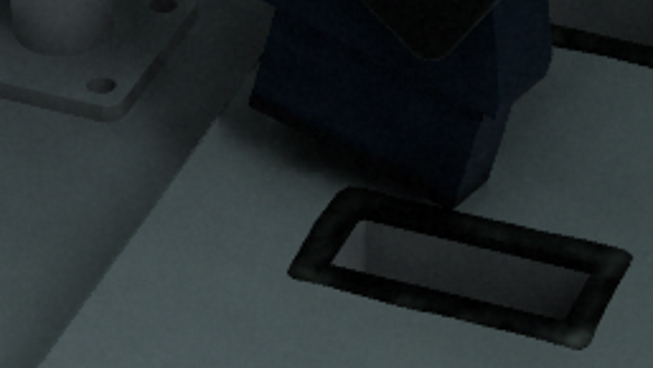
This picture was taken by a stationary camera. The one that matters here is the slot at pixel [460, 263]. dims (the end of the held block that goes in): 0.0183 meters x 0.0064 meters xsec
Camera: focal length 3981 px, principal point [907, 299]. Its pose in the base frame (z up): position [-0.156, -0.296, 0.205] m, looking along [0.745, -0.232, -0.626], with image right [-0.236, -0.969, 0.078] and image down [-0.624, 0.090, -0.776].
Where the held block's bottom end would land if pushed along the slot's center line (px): [368, 175]

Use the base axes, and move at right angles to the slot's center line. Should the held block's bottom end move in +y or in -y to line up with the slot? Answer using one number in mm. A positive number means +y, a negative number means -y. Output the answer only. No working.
-5.4
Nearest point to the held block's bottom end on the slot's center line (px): [460, 229]

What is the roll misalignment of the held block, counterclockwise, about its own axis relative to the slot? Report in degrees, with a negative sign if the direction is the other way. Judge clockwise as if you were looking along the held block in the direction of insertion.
-7

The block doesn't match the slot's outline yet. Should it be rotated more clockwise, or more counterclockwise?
It should be rotated more counterclockwise.
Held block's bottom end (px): [368, 142]

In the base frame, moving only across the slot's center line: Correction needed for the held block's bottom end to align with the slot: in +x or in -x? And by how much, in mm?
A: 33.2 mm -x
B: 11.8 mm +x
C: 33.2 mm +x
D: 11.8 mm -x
D

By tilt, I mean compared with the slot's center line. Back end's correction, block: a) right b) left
b

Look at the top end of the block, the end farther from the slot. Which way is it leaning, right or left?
Right
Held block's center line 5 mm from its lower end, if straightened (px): [368, 90]
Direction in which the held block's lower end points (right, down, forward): [-0.32, 0.80, 0.51]

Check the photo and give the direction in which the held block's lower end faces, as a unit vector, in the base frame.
[-0.04, 0.26, -0.96]

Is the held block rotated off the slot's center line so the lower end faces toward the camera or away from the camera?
Toward
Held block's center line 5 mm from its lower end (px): [384, 89]
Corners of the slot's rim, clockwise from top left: [359, 206], [597, 263], [564, 321], [322, 263]
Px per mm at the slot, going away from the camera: 8.2

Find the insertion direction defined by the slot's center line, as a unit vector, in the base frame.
[0.00, 0.00, -1.00]

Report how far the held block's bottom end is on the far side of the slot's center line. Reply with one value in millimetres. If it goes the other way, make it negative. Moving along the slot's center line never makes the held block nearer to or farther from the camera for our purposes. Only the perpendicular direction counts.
10.9

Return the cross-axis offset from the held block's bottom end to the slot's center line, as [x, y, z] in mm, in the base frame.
[-11.8, -5.4, 0.0]

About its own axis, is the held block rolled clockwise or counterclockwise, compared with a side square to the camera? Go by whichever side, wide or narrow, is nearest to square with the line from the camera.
Clockwise
